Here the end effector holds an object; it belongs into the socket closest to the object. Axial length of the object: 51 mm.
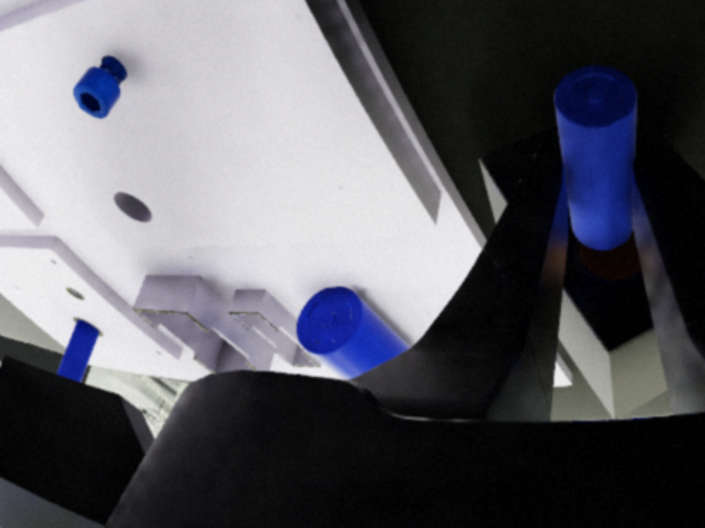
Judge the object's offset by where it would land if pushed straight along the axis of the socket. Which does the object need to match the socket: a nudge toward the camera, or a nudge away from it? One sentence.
It needs a nudge toward the camera.
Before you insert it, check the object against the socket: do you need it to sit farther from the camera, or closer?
Closer
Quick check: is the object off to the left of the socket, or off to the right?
It's off to the left.
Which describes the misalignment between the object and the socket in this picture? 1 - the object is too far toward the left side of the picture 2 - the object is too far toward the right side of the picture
1
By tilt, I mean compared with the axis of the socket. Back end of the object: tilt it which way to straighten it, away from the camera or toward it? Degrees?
Away from the camera, 8.8°
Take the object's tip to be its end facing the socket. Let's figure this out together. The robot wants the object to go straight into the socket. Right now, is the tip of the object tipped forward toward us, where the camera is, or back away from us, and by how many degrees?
Back away from us, 8.8 degrees.
